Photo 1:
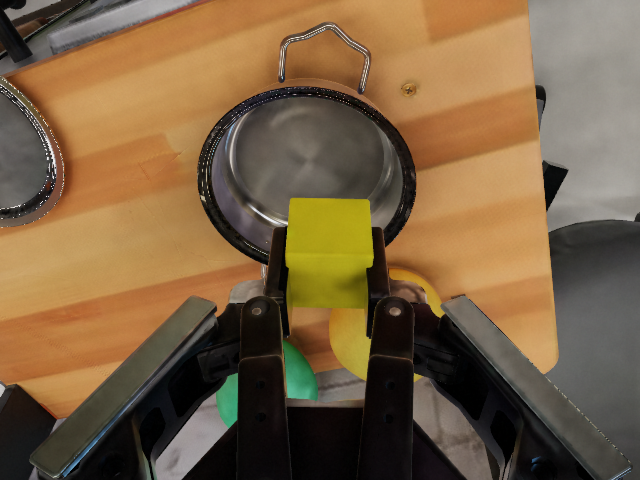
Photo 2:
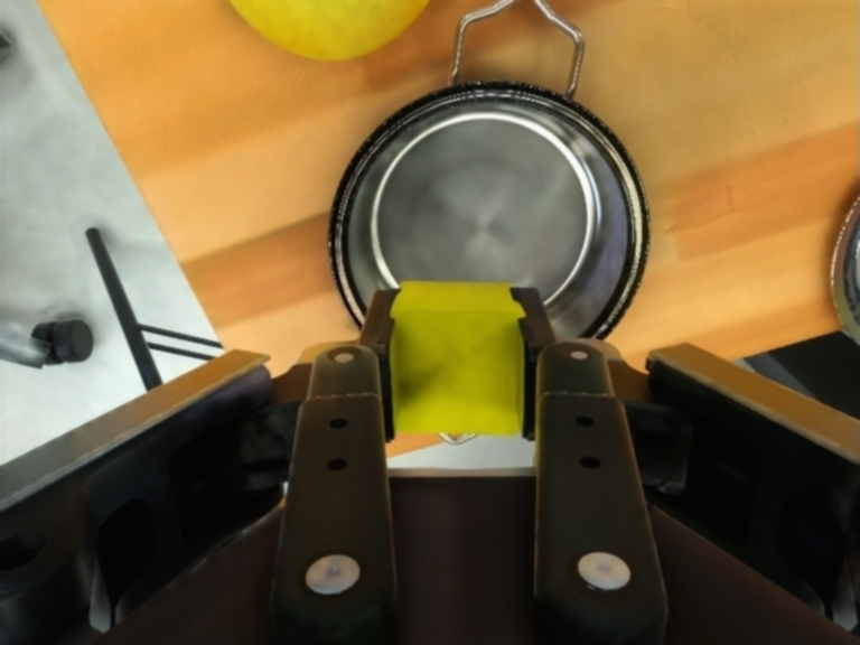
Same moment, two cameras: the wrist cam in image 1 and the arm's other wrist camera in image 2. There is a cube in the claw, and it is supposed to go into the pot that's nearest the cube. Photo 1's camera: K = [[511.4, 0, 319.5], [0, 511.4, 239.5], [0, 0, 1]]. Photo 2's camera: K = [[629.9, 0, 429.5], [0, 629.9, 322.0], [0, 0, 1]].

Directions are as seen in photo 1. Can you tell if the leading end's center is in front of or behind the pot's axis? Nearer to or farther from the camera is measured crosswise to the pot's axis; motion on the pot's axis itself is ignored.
in front

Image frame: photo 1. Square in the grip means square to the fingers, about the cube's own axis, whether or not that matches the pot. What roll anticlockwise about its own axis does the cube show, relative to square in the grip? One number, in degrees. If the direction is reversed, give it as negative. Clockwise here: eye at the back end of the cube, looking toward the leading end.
-2

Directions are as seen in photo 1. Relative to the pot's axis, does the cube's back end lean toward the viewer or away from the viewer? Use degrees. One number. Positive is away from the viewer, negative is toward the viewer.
+7

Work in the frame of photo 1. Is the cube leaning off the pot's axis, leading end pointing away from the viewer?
no
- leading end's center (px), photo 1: (328, 225)
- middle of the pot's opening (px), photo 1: (306, 192)
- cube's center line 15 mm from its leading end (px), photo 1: (328, 254)
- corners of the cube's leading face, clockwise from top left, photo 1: (289, 196), (369, 197), (363, 251), (292, 250)
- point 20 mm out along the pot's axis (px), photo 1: (303, 217)
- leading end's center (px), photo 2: (455, 335)
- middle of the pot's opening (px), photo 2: (488, 252)
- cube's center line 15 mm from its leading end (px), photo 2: (455, 354)
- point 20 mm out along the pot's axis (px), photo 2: (493, 273)
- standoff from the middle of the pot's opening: 39.0 mm
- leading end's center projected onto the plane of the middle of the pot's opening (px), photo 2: (452, 283)
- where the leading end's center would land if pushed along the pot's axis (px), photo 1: (330, 173)

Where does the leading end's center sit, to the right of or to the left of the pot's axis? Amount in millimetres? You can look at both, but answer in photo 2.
12.8 mm left

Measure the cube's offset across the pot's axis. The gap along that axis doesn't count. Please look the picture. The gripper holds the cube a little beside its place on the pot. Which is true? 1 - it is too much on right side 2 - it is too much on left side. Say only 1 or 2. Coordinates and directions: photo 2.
2
